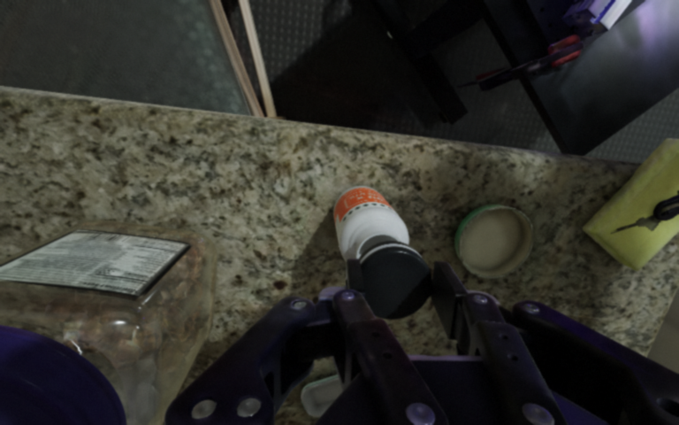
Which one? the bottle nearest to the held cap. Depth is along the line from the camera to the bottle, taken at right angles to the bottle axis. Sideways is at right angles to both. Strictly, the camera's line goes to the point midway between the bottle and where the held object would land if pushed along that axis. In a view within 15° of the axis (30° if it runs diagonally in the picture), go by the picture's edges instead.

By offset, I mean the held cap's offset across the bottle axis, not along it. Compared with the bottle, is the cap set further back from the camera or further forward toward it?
Further forward
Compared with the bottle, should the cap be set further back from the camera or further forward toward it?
Further back
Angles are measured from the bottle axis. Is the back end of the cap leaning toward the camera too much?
Yes
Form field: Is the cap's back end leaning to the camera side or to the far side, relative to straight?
The back end leans 4° to the camera side.
